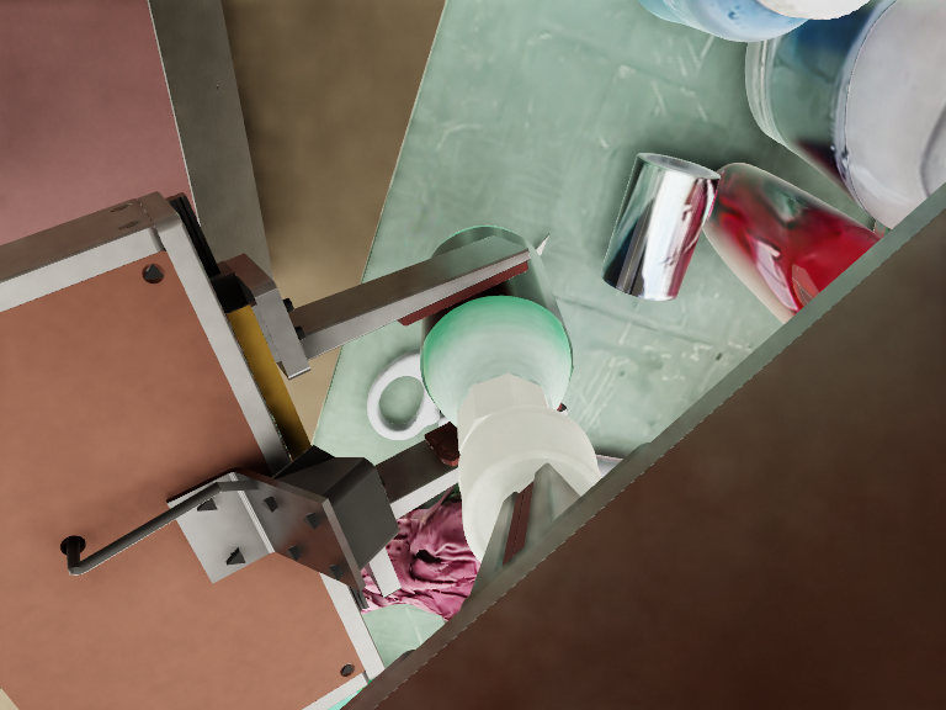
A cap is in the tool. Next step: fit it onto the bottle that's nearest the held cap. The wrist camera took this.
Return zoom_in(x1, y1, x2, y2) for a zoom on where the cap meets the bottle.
zoom_in(330, 300, 630, 600)
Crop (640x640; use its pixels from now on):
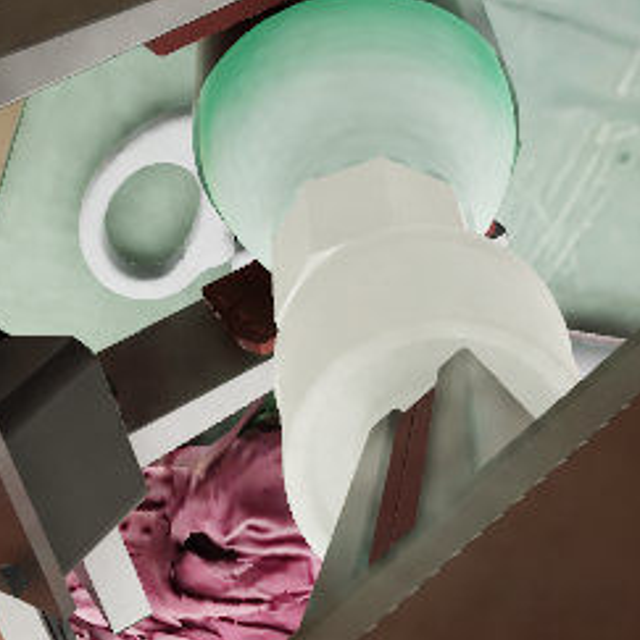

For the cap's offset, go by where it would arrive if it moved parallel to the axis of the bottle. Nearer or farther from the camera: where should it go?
farther

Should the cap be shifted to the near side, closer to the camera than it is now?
No

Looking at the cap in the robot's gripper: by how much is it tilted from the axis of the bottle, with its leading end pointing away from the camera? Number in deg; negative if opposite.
13.4

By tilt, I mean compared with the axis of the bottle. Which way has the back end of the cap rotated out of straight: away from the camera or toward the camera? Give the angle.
Toward the camera, 13.4°
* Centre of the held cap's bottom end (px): [420, 358]
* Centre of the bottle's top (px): [386, 322]
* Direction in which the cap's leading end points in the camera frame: [-0.02, -0.24, 0.97]
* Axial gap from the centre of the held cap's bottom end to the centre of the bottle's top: 15.7 mm
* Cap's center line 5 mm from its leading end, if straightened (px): [425, 387]
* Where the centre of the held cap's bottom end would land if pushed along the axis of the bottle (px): [405, 278]
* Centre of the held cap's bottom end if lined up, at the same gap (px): [399, 405]
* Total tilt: 13.4°
